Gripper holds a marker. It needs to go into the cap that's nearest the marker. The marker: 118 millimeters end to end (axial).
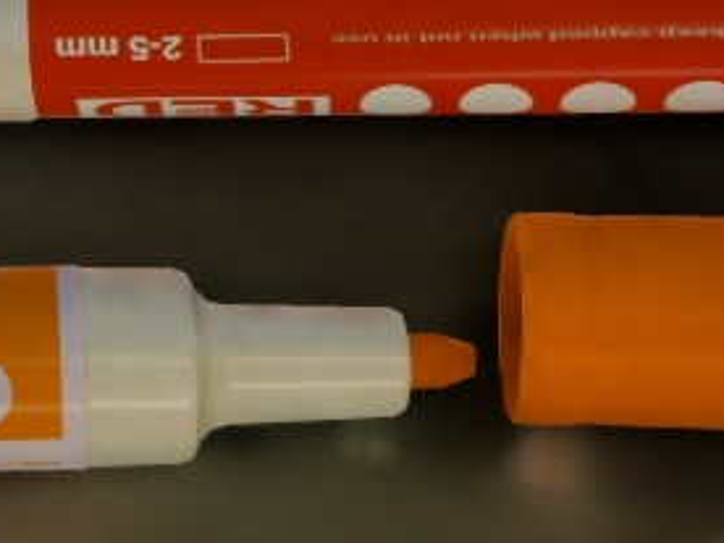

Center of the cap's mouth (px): x=510, y=318
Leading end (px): x=473, y=360
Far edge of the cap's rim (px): x=500, y=319
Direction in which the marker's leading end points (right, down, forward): [1.00, -0.03, 0.02]
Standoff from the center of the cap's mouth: 3 mm
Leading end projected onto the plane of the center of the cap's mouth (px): x=509, y=360
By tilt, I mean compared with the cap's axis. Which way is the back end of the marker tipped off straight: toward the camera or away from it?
The back end is tipped toward the camera.
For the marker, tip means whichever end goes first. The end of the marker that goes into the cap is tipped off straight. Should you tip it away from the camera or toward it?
toward
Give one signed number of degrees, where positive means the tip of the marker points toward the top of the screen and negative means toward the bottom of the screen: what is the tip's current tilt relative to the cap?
3
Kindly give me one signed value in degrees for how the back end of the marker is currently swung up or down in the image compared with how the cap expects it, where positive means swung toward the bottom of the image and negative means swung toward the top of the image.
+3°
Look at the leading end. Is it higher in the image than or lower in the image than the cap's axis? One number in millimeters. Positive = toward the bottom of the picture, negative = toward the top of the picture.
4
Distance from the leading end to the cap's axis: 4 mm
